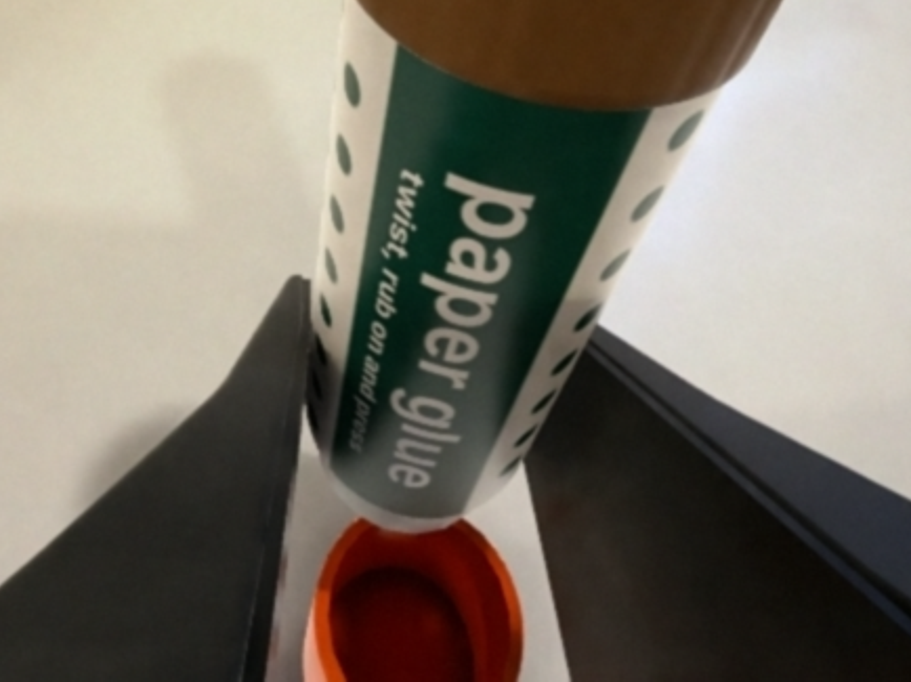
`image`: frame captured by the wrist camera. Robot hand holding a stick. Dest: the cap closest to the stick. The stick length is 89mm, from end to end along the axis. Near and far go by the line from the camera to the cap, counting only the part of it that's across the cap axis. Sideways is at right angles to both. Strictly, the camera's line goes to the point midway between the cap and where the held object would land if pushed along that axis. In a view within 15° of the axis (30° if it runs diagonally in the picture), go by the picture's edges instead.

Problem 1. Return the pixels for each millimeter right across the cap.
7.9
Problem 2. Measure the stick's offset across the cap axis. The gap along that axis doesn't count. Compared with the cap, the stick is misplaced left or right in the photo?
Left
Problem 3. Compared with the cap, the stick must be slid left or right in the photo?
Right
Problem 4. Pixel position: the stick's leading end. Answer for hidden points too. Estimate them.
[406, 434]
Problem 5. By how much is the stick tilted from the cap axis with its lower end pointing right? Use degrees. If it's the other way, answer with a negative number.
+1
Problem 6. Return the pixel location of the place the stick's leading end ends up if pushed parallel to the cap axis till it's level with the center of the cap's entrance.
[384, 496]
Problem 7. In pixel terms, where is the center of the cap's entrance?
[419, 613]
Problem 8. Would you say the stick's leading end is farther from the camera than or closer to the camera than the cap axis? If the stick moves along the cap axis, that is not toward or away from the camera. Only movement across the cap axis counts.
Farther
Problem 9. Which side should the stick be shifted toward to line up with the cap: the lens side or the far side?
the lens side
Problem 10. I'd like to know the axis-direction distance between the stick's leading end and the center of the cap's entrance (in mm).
21.1 mm
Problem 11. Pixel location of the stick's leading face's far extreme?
[441, 362]
